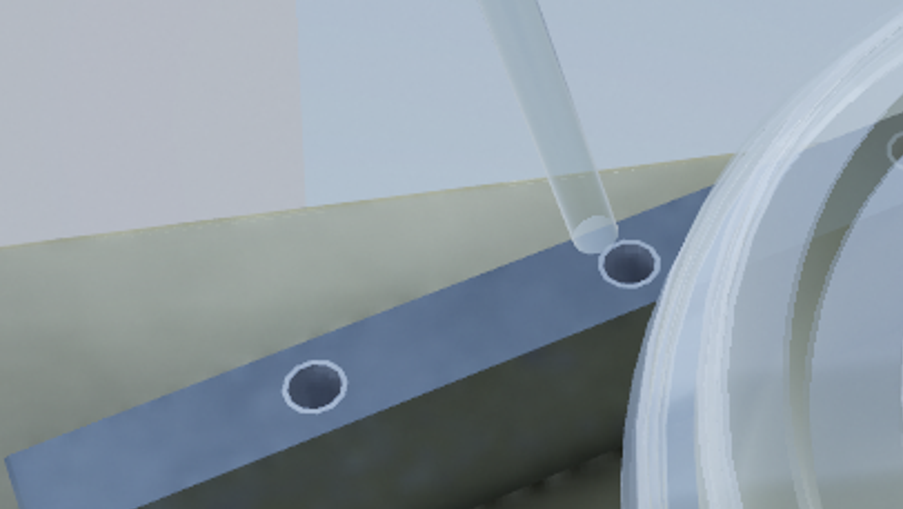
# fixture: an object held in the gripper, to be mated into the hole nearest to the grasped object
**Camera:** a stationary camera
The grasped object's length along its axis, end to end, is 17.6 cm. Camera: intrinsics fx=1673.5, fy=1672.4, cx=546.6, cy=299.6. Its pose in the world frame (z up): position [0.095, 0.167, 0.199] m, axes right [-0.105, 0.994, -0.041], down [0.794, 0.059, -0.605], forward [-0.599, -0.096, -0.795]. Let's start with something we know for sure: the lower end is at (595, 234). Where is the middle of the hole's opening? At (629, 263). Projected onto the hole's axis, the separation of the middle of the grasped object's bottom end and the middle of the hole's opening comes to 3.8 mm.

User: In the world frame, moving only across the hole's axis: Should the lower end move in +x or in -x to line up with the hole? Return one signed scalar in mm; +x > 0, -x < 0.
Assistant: 1.4
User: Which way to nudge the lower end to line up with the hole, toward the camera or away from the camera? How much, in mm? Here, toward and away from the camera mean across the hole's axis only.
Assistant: toward, 1.8 mm
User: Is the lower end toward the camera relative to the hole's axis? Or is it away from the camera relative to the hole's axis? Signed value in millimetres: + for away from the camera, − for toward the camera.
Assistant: 1.8
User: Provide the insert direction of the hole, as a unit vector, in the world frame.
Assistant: [0.00, 0.00, -1.00]
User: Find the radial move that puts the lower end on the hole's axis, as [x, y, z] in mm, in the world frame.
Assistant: [1.4, 4.4, 0.0]
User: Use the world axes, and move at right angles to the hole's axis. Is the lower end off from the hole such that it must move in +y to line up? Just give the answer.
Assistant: yes
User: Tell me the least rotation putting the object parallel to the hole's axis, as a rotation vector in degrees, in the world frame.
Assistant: [-11, -6, 0]
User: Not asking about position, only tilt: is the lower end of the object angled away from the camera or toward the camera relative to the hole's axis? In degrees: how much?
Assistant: away, 5°
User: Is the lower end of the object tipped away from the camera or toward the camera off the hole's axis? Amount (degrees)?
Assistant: away, 5°
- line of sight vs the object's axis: 37°
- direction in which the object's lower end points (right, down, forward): [0.23, 0.53, 0.82]
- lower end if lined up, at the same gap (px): (629, 245)
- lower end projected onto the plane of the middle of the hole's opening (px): (595, 253)
